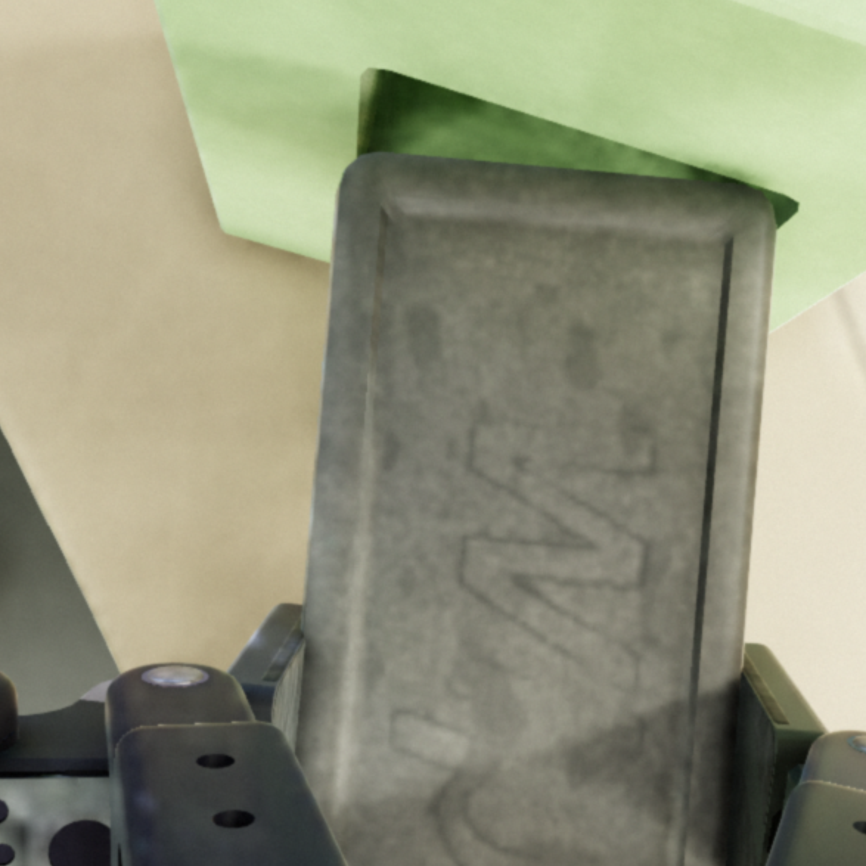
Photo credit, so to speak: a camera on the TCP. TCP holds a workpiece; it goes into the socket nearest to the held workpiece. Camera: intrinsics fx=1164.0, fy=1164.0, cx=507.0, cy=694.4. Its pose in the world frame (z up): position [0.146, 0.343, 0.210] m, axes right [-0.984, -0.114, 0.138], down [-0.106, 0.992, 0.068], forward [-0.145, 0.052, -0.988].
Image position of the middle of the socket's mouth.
(565, 184)
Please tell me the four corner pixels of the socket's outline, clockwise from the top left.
(361, 61), (809, 202), (720, 278), (355, 169)
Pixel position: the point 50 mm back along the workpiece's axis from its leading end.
(523, 610)
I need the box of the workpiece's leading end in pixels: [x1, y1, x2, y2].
[352, 139, 772, 268]
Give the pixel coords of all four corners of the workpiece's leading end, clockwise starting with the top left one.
(352, 139), (772, 179), (719, 268), (373, 236)
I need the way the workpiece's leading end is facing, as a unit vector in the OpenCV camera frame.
[0.08, -1.00, -0.01]
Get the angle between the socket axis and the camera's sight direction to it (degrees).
68.4°
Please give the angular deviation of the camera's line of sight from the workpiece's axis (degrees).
67.8°
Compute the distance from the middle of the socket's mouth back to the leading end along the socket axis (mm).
4 mm
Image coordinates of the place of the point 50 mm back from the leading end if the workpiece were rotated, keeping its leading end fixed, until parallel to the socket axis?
(462, 601)
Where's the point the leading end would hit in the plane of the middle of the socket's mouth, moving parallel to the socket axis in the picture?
(562, 178)
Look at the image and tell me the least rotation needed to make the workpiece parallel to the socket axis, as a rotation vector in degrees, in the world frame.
[-3, 0, -9]
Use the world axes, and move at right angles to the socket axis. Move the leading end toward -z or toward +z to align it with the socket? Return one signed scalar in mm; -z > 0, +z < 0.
2
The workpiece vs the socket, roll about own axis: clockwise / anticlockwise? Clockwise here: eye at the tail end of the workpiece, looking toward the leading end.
anticlockwise
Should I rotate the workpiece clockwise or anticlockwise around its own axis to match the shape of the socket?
clockwise
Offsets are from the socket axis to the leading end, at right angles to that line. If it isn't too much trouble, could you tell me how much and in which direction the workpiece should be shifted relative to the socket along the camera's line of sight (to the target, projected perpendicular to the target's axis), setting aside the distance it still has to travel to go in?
2 mm away from the camera
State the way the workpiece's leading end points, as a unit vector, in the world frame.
[0.03, -1.00, -0.05]
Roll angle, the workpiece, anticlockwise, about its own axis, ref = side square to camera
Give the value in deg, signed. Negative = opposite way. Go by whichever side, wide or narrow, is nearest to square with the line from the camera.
-2.3
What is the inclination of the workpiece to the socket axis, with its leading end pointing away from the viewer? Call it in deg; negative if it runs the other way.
2.0
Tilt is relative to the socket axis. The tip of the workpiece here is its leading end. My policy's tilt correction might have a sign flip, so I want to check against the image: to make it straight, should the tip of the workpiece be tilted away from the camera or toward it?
The tip should be tilted toward the camera.
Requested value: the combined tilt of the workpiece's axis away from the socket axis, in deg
9.0°
